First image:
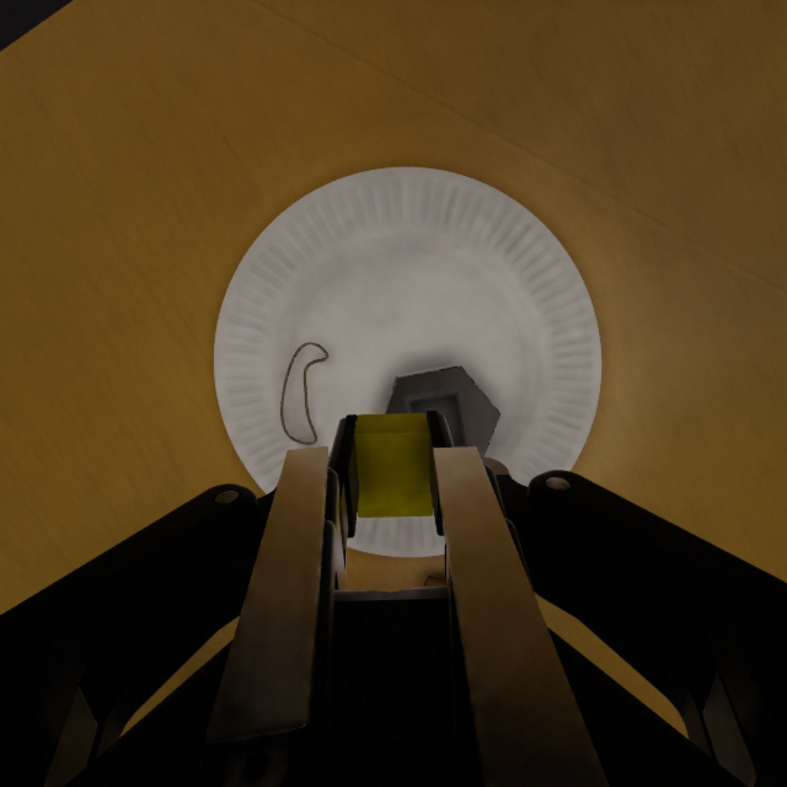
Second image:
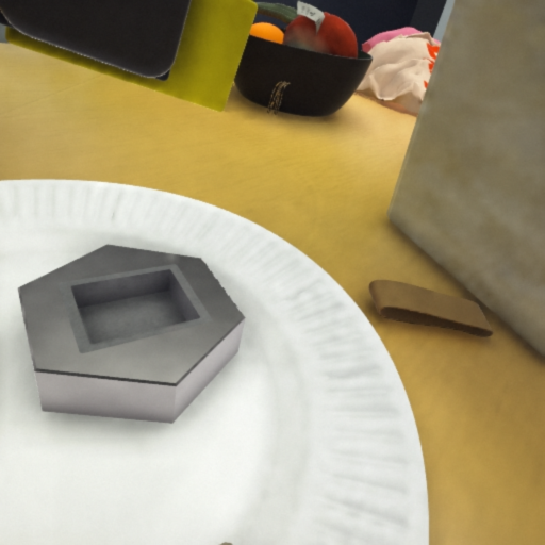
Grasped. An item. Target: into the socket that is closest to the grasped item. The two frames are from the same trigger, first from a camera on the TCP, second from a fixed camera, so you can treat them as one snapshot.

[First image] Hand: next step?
Swing the item's back end 12 degrees toward the top of the picture, pivoting on its leading end. Roll it 9 degrees counterclockwise, as seen from its back end. Move the item 2.70 cm right and 0.62 cm toward the bottom of the picture. Then push it straight in.
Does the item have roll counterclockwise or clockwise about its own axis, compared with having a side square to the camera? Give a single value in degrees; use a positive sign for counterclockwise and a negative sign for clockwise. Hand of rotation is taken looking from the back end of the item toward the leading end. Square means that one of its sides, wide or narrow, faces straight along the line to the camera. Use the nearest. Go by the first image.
0
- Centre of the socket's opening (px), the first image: [438, 425]
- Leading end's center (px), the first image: [393, 452]
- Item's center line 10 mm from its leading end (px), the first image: [393, 466]
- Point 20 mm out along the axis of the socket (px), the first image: [443, 433]
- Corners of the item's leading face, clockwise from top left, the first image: [356, 414], [428, 412], [428, 488], [361, 490]
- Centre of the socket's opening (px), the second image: [135, 302]
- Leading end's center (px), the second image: [119, 63]
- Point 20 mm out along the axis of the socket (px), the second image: [136, 252]
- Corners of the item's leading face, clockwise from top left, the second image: [17, 12], [189, 75], [223, 114], [4, 42]
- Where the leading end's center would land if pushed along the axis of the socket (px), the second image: [123, 365]
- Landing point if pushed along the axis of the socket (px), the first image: [392, 415]
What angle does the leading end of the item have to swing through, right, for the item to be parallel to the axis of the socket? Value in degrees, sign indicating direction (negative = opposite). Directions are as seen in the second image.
12
